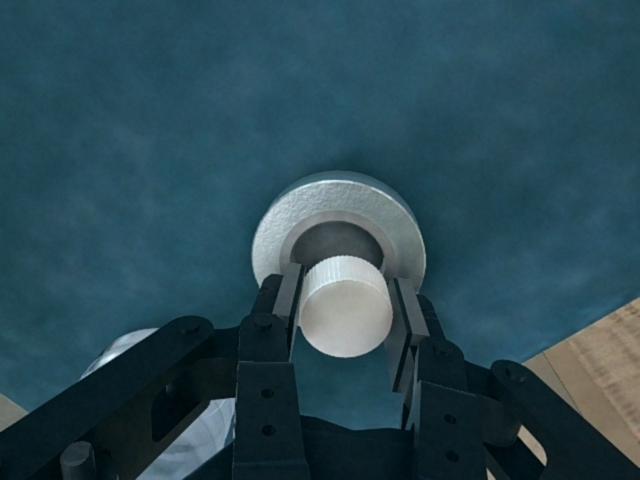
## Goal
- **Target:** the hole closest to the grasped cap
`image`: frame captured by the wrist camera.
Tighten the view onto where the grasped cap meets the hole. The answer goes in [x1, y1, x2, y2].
[250, 150, 460, 360]
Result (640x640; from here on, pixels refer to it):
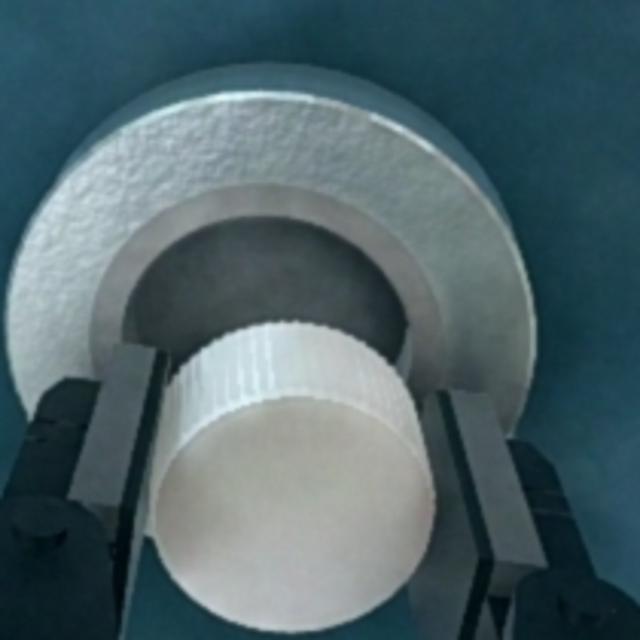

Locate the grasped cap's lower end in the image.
x=284, y=441

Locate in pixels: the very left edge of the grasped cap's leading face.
x=151, y=432

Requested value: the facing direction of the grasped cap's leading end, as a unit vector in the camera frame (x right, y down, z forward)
[0.00, -0.38, 0.93]

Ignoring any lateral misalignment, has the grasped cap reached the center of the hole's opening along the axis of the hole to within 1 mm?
no

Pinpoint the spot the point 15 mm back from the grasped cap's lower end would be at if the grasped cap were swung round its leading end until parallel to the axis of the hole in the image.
x=278, y=510

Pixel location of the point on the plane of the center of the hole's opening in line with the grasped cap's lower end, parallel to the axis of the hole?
x=287, y=416

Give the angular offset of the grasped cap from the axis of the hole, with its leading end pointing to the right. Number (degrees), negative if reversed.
-6

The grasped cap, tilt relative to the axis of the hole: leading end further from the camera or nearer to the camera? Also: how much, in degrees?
further, 2°

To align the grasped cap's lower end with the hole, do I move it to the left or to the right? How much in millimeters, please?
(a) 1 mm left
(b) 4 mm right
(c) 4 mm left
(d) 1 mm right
c

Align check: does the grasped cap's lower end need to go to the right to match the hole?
no

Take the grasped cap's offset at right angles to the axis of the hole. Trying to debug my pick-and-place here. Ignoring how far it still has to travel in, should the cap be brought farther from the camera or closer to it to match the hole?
Closer

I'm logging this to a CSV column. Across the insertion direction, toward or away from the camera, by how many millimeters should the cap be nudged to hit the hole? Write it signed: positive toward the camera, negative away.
9
